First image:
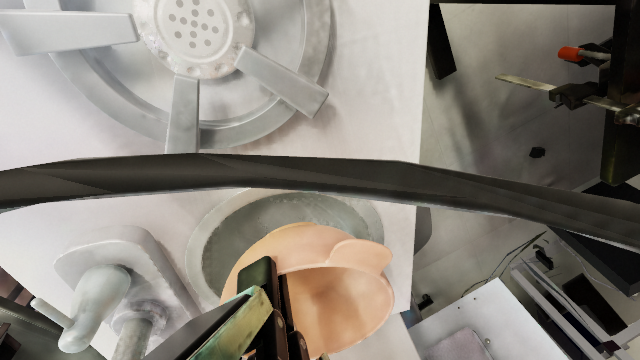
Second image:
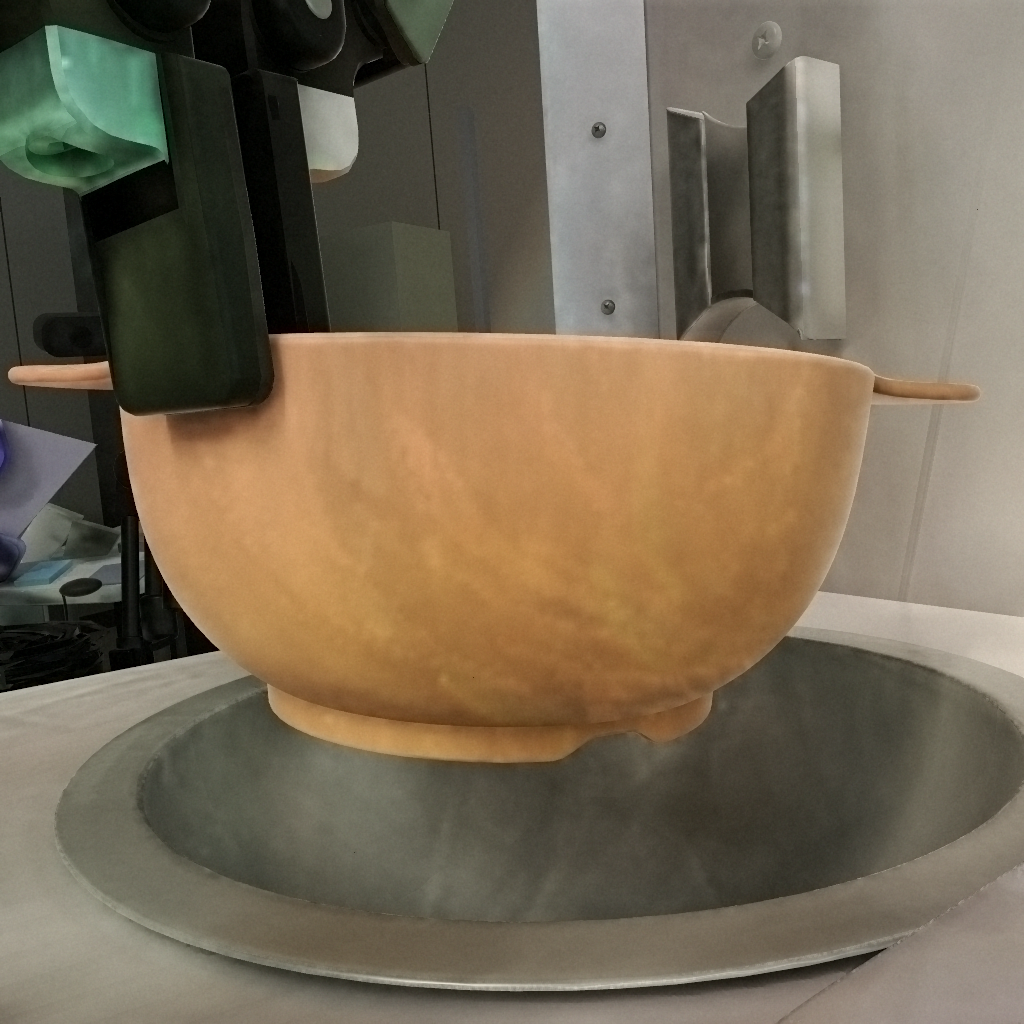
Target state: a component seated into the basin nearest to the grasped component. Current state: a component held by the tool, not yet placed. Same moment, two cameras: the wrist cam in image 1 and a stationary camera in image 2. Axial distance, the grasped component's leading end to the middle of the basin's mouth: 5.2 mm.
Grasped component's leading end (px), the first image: (299, 254)
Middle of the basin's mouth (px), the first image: (291, 261)
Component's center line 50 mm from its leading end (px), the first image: (309, 312)
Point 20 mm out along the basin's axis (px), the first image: (294, 280)
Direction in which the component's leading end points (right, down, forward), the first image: [-0.18, -0.60, 0.78]
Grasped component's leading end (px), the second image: (491, 695)
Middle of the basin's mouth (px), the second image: (572, 719)
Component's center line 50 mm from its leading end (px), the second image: (495, 406)
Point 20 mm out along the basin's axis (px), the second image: (566, 606)
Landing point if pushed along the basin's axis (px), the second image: (493, 724)
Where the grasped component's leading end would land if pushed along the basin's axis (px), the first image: (298, 249)
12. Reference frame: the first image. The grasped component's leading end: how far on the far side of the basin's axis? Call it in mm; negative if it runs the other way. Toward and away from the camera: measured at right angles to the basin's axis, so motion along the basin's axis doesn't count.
-12
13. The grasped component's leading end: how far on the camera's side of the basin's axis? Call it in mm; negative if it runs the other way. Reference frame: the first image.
+12
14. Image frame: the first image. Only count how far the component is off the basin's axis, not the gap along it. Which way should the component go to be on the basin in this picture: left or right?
left
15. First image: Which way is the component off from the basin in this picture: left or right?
right
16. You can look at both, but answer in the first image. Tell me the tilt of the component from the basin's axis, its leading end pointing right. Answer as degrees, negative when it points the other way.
+1
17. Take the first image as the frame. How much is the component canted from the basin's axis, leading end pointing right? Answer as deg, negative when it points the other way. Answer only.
+1
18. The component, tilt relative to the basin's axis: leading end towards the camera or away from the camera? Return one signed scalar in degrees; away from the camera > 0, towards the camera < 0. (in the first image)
-4
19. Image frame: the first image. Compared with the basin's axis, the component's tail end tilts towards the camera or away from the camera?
Away
